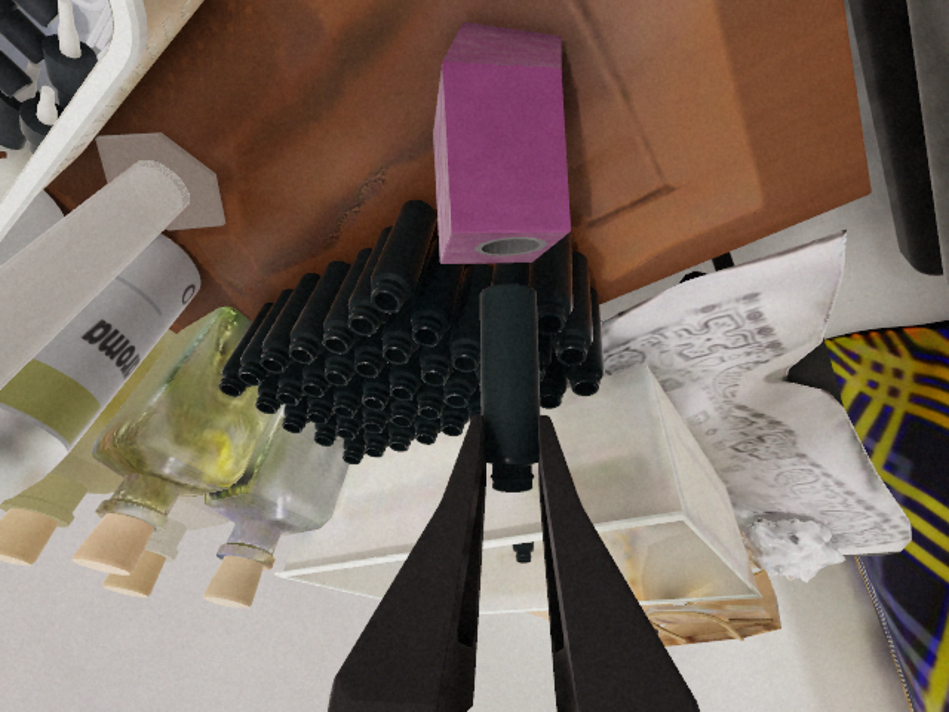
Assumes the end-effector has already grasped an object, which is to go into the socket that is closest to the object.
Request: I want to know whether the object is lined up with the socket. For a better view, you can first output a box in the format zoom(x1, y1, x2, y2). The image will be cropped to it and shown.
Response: zoom(320, 140, 680, 500)
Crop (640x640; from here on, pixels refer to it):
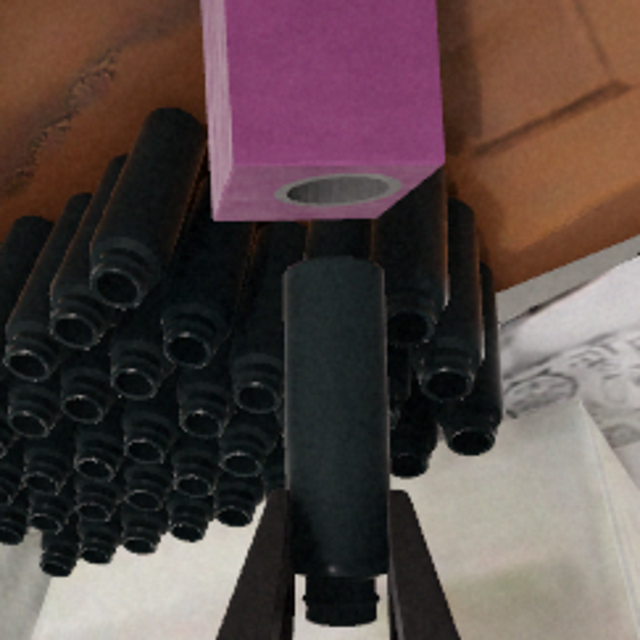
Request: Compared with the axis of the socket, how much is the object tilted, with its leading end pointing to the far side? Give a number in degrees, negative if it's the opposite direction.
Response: 8
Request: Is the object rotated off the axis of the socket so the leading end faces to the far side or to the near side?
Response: Far side
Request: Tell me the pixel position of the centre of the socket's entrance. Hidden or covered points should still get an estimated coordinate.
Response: (337, 191)
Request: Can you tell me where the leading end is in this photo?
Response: (333, 269)
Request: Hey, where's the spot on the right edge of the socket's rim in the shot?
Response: (389, 187)
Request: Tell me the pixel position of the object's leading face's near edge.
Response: (332, 254)
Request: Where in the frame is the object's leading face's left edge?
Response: (283, 271)
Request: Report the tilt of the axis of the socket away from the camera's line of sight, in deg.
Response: 76
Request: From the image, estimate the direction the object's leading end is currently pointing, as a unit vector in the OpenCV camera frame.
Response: [-0.01, -0.99, 0.15]
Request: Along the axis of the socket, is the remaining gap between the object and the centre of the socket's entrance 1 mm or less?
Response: No
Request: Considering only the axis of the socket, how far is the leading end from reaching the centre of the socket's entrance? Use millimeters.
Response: 15 mm
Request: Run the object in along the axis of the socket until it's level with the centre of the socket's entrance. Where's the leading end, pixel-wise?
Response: (328, 189)
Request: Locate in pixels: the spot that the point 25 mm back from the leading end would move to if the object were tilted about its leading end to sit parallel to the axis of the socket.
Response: (341, 403)
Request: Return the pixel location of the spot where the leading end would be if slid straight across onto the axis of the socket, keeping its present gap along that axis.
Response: (342, 271)
